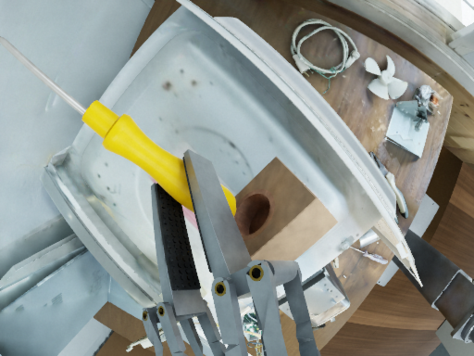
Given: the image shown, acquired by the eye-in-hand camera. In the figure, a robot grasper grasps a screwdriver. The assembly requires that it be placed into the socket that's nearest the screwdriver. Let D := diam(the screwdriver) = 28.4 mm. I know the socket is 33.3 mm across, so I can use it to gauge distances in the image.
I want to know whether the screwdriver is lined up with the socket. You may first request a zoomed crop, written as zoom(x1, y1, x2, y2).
zoom(140, 110, 330, 300)
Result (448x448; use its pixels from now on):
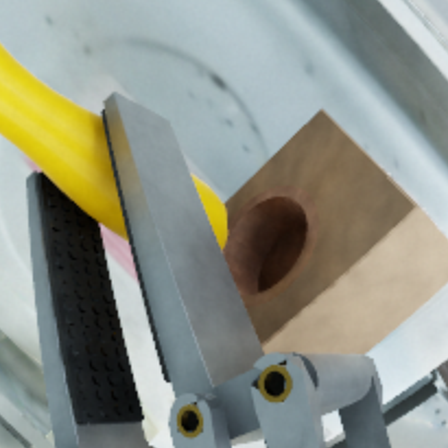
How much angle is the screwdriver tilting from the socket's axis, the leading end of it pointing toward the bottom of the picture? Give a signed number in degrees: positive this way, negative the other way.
0
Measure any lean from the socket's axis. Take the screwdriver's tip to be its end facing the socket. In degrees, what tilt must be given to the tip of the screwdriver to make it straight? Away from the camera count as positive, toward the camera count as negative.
+2°
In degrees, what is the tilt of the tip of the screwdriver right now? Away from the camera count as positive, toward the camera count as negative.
-2°
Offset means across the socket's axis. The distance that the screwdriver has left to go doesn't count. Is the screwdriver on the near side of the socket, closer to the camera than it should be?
No
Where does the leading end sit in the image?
[211, 243]
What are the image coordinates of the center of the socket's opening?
[262, 244]
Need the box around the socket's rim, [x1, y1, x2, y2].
[221, 196, 307, 294]
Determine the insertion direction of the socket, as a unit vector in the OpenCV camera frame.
[0.66, 0.53, 0.53]
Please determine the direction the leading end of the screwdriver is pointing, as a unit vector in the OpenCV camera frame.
[0.68, 0.54, 0.50]
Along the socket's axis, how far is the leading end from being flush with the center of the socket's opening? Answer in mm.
4.2 mm
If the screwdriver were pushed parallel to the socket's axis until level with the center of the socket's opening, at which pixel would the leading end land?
[220, 248]
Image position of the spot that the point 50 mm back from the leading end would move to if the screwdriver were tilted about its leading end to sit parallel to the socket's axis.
[89, 160]
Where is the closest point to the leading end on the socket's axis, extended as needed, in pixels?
[253, 237]
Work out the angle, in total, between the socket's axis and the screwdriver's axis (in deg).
2°
